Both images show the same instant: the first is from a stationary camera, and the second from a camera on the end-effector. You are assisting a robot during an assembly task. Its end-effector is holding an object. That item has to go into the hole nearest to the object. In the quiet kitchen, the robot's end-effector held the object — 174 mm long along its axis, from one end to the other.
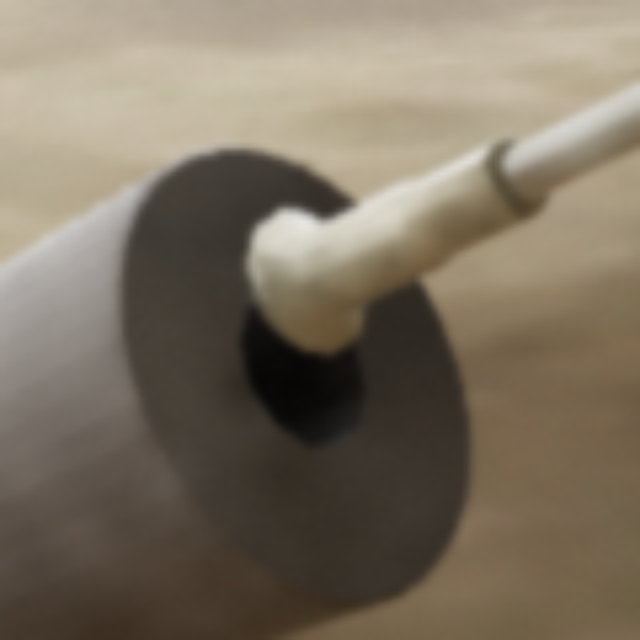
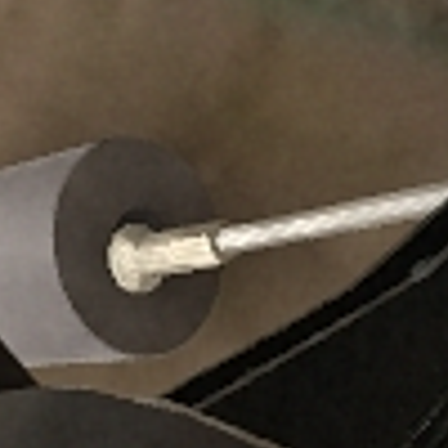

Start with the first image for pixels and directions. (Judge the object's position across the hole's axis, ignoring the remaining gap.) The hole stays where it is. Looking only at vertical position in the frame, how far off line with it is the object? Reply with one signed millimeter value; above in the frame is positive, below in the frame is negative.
+4.6 mm
